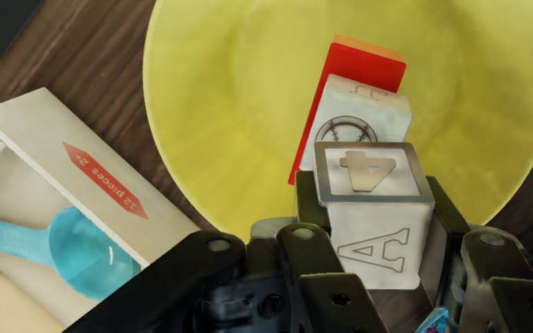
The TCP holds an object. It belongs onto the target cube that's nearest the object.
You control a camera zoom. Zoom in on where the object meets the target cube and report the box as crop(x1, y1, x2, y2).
crop(230, 30, 500, 300)
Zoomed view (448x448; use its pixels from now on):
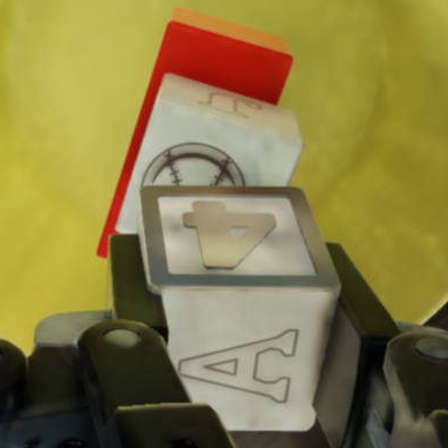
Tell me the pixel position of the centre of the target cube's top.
(205,190)
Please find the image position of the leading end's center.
(213,254)
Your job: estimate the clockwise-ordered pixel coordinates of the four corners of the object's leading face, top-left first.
(138,184), (303,184), (281,319), (131,319)
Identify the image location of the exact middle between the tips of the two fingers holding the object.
(216,289)
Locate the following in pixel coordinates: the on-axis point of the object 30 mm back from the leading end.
(237,360)
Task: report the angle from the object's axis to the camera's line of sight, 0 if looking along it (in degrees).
35°
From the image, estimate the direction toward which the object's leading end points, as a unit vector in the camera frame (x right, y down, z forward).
[0.01, -0.53, 0.85]
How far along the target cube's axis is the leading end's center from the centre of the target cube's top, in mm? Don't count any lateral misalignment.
16.6 mm
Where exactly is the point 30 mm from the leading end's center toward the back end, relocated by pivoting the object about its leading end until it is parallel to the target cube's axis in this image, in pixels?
(209,322)
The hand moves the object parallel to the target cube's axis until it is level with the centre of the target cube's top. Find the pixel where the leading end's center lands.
(214,225)
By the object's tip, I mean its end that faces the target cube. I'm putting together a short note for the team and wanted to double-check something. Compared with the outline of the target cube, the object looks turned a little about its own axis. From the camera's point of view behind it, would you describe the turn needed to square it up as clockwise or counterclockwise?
Clockwise
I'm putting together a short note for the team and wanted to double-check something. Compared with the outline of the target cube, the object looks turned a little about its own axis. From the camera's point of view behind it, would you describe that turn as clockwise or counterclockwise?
Counterclockwise
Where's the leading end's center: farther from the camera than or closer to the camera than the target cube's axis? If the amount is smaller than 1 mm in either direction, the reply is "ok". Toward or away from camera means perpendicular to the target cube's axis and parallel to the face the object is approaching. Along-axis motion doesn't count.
farther
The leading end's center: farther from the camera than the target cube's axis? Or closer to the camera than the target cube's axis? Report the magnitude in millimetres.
farther, 7.5 mm
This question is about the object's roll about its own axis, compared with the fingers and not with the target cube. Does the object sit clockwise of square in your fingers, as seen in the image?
No
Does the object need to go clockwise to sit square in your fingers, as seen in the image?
Yes
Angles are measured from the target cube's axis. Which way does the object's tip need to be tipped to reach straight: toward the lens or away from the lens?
Away from the lens, by 13°.
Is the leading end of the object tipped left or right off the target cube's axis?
left
